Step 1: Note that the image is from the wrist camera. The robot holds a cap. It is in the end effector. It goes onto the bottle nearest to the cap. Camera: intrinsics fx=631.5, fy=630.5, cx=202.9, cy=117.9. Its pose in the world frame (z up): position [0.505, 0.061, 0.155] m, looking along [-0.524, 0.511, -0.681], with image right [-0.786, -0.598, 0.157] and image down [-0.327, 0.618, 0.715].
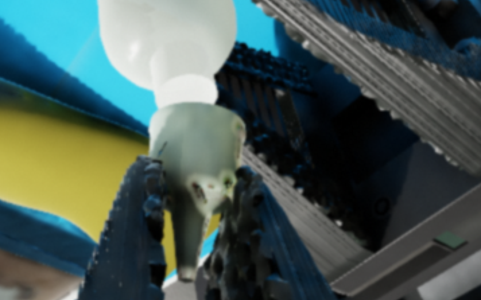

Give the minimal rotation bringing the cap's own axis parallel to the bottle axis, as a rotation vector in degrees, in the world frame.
[19, -2, 0]

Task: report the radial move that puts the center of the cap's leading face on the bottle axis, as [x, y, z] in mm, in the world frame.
[-3.1, 4.4, 0.0]

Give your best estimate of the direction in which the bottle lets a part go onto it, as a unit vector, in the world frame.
[0.00, 0.00, -1.00]

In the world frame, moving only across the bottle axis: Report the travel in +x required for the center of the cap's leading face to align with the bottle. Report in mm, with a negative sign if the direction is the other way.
-3.1

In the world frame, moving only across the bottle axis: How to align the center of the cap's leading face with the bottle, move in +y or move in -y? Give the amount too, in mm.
+y, 4.4 mm

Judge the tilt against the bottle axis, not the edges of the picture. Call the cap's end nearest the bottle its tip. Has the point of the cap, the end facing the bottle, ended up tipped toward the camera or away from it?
Toward the camera

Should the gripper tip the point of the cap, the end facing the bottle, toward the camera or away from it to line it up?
Away from it

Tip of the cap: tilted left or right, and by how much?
Right by 14°

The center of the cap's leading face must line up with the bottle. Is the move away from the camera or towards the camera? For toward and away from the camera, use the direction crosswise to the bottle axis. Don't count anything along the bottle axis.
away

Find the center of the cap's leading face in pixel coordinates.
(197, 126)

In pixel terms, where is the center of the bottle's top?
(186, 97)

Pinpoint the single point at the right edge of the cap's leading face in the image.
(246, 127)

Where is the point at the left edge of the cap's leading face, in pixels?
(150, 125)

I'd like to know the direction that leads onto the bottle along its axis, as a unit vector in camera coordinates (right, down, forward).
[-0.16, -0.72, 0.68]

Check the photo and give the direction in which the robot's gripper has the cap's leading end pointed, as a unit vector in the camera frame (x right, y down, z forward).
[0.07, -0.87, 0.49]

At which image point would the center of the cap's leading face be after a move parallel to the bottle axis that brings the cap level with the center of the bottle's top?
(187, 74)

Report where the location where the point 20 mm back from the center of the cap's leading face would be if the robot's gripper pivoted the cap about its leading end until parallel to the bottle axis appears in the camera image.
(220, 235)

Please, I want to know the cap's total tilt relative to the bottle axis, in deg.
19 degrees
